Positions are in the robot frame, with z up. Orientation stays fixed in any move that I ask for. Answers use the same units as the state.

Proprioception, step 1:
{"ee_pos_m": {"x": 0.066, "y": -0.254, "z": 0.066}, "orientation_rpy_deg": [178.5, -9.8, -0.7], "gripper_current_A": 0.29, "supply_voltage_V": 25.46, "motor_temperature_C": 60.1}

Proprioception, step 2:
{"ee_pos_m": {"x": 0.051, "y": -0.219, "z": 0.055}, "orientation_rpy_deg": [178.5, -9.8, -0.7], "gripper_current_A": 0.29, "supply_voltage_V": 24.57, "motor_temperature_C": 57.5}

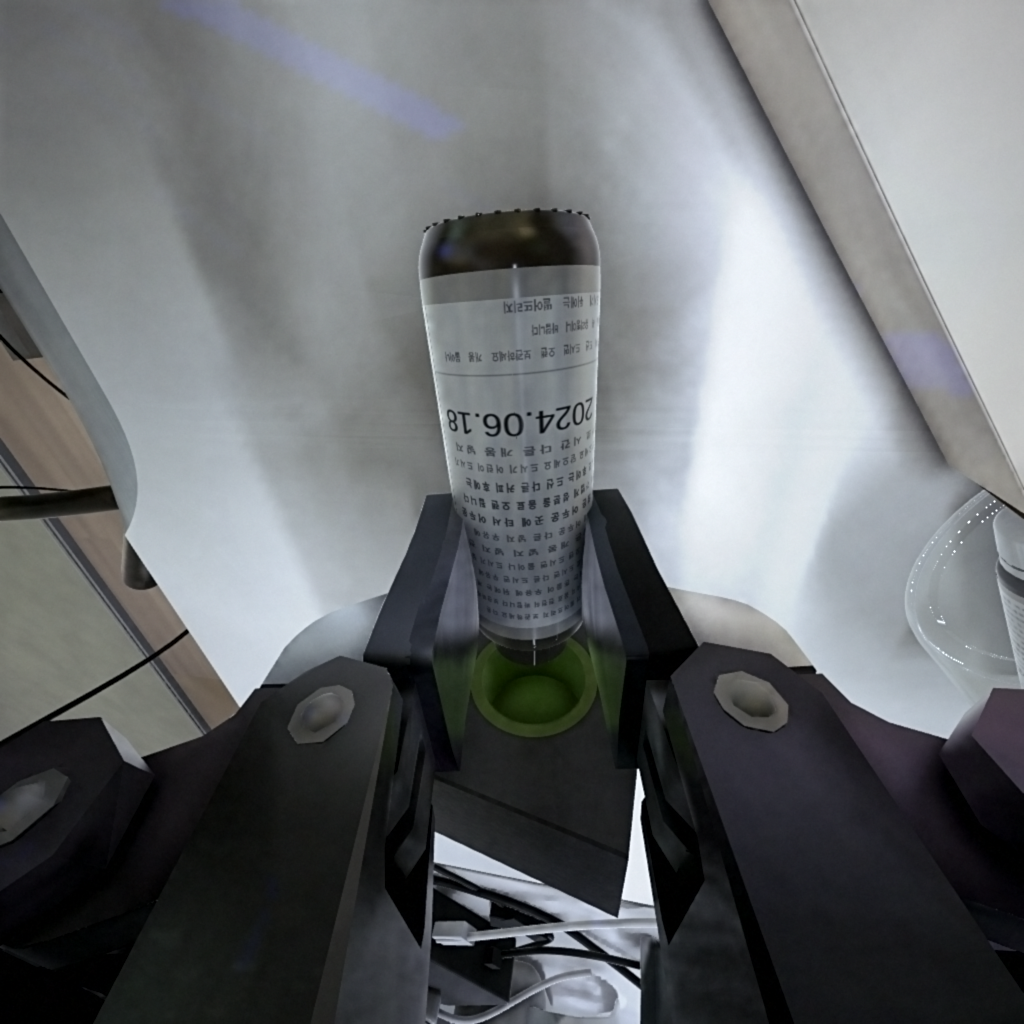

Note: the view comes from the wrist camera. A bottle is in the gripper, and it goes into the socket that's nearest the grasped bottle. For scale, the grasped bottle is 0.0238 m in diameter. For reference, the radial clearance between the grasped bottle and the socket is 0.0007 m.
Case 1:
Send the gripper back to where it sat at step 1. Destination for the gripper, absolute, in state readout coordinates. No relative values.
{"x": 0.066, "y": -0.254, "z": 0.066}
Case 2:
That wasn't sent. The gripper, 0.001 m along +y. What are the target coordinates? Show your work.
Now at {"x": 0.051, "y": -0.219, "z": 0.055}
Move by {"x": 0.000, "y": 0.001, "z": 0.000}
x: 0.051 + 0.000 = 0.051
y: -0.219 + 0.001 = -0.218
z: 0.055 + 0.000 = 0.055
Answer: {"x": 0.051, "y": -0.218, "z": 0.055}
